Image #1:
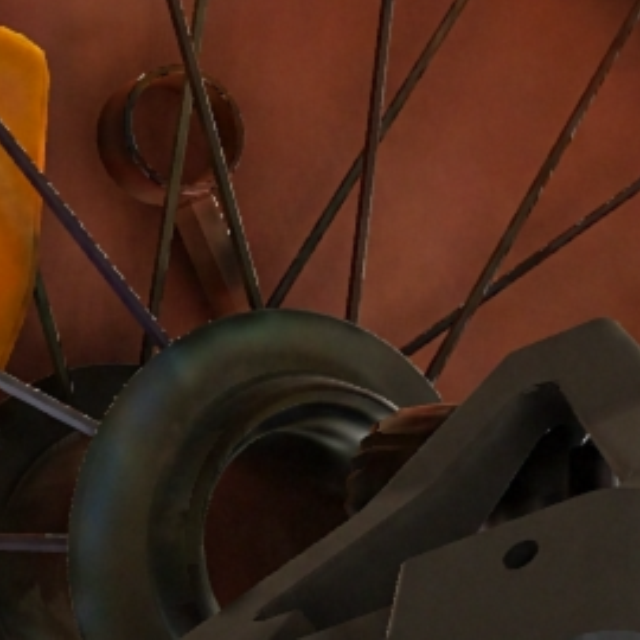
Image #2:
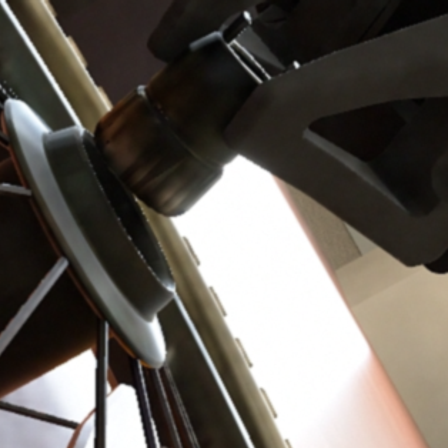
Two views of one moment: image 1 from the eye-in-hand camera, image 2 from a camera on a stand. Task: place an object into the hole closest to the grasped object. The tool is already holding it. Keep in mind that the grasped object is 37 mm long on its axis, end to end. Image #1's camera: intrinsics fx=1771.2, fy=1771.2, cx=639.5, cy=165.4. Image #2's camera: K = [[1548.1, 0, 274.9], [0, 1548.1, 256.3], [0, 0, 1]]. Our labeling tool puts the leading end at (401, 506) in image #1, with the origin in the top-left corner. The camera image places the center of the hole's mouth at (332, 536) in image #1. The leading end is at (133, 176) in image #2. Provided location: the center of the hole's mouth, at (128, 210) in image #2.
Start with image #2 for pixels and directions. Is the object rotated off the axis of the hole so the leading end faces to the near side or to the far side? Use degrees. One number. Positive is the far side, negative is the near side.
+8

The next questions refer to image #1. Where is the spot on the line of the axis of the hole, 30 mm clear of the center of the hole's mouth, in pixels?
(474, 522)

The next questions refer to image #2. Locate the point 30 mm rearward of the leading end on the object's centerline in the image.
(246, 67)

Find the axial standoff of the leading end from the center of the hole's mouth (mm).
4.8 mm

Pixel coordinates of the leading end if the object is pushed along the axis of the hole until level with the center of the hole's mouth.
(111, 188)

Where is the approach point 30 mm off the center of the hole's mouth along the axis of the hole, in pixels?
(263, 134)

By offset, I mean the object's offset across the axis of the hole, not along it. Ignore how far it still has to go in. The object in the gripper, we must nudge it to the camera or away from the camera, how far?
Away from the camera, 5.8 mm.

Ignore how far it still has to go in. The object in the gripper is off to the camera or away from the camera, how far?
To the camera, 5.8 mm.

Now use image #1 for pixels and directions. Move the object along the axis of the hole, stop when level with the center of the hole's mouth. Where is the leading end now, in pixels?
(380, 508)

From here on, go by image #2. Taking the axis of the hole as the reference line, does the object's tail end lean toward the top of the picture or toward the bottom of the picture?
up

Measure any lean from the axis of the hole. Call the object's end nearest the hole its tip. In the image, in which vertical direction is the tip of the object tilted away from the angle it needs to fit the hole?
Down
